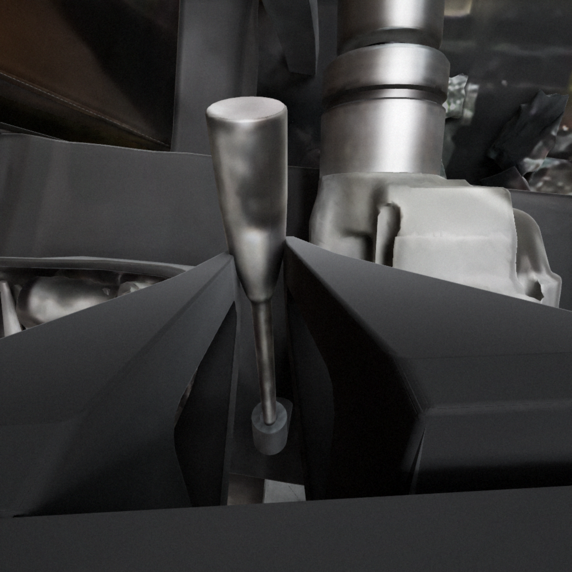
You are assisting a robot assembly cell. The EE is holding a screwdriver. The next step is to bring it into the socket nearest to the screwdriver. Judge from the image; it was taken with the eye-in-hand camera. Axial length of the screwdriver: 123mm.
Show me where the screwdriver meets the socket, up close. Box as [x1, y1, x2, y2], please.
[220, 380, 320, 480]
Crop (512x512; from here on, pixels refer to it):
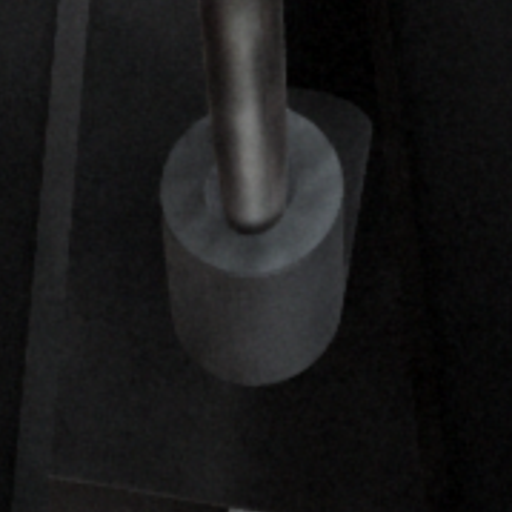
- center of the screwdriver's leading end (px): (255, 211)
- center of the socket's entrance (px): (251, 185)
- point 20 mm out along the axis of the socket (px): (245, 50)
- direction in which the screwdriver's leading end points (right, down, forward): [0.00, 0.71, 0.70]
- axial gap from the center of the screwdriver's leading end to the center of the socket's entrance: 1.3 mm
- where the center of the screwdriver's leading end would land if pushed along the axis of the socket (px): (256, 219)
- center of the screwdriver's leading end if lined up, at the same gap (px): (251, 176)
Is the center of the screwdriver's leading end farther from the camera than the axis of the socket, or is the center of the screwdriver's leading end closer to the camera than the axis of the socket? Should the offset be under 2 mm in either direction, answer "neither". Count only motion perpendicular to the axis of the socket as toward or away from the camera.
closer
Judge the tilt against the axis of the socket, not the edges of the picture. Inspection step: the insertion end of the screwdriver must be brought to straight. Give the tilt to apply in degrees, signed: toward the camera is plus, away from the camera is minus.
3°
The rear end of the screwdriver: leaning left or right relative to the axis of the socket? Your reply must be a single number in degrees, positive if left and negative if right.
+1
